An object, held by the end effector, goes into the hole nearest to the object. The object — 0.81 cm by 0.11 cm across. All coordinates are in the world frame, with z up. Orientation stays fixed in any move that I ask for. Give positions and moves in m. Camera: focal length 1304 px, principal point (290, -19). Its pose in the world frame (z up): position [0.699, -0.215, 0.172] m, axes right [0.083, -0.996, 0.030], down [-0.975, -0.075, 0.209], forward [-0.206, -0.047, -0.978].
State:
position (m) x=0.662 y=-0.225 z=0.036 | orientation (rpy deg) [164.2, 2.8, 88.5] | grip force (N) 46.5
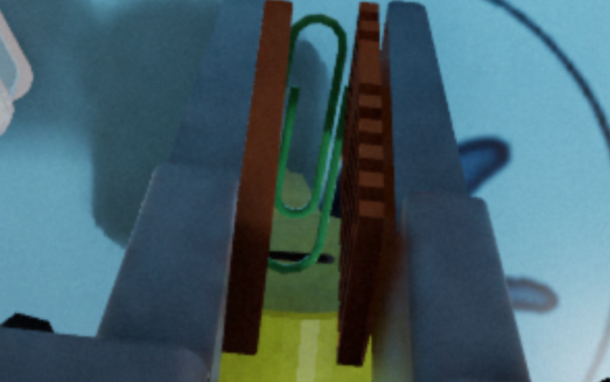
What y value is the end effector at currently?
-0.225
